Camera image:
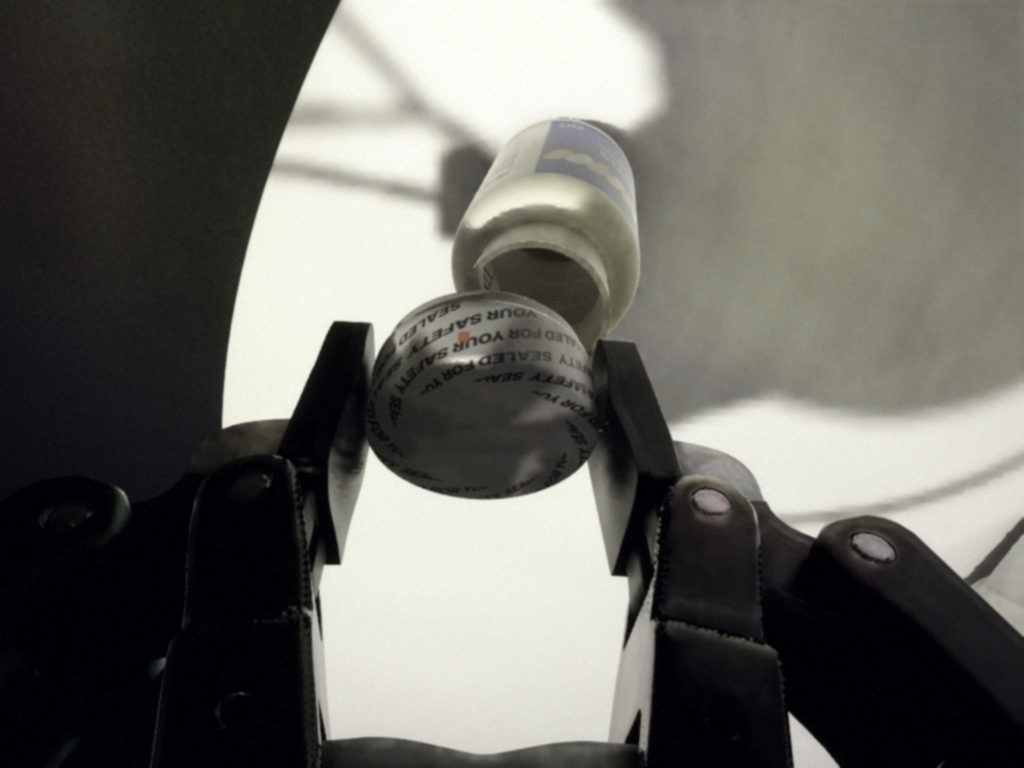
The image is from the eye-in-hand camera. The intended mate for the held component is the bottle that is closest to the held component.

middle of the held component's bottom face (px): (484, 365)
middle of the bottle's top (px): (534, 313)
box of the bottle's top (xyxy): [459, 242, 611, 376]
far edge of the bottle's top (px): (517, 374)
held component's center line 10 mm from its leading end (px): (483, 406)
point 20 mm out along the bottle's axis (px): (524, 362)
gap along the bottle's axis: 23.7 mm
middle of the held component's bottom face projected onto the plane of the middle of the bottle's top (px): (502, 306)
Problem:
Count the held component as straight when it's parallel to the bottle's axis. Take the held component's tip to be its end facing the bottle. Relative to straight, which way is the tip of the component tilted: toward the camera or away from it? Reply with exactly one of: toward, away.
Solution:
toward
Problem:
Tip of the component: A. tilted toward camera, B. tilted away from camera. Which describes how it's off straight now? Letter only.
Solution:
A
